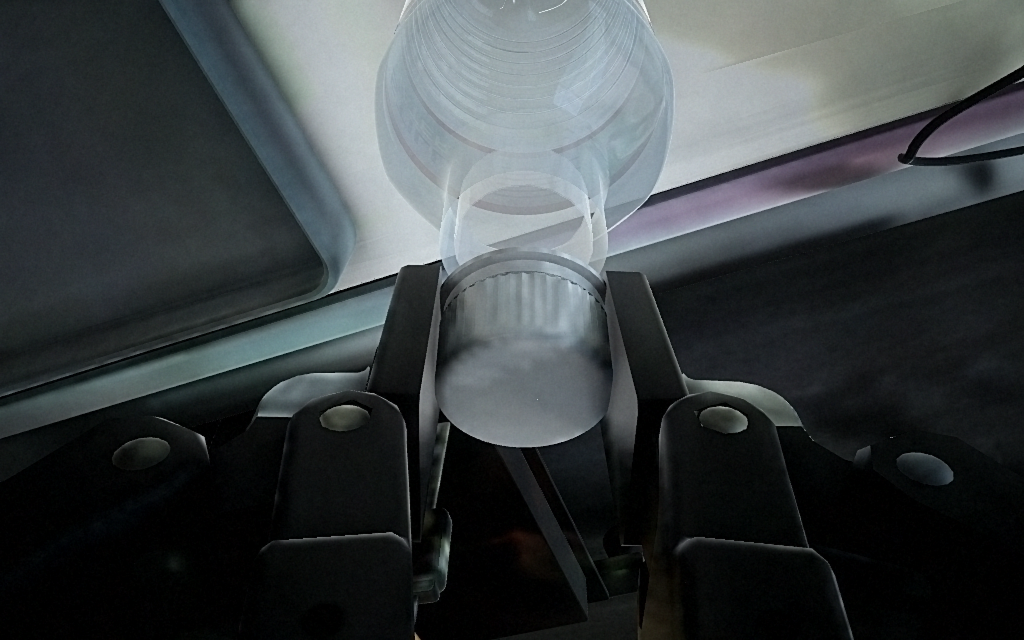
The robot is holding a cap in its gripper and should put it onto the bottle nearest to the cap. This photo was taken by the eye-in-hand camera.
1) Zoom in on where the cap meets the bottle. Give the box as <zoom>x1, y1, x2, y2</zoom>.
<zoom>330, 110, 720, 500</zoom>
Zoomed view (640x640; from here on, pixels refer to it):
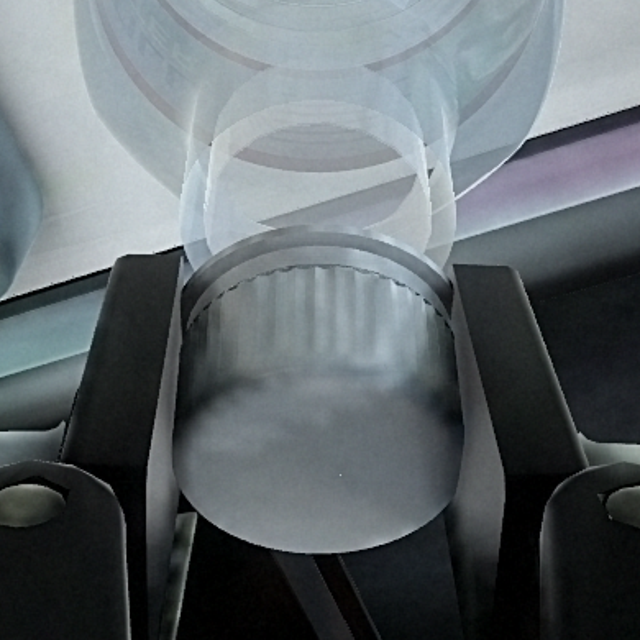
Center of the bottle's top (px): (317, 224)
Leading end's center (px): (318, 333)
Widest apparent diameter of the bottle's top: 228 px
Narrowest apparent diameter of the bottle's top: 191 px
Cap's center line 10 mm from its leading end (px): (319, 413)
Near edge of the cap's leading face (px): (319, 220)
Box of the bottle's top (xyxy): [203, 123, 431, 316]
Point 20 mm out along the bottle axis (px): (316, 351)
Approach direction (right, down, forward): [0.02, -0.61, 0.79]

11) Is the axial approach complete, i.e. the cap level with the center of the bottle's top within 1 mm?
No
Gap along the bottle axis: 11 mm
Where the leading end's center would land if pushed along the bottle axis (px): (319, 264)

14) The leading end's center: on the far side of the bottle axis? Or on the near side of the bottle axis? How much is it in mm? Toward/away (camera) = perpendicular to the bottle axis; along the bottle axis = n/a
Far side, 5 mm

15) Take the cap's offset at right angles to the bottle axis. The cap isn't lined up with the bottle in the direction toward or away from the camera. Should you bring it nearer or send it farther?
Nearer

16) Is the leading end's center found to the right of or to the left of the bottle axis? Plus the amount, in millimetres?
0 mm

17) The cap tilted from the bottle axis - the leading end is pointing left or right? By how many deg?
Left, 1°

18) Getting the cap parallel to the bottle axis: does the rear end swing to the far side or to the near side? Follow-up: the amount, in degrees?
Near side, 8°

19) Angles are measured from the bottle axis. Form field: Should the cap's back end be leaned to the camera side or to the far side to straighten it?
The back end should be leaned 8° to the camera side.
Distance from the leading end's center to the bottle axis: 5 mm
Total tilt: 8°
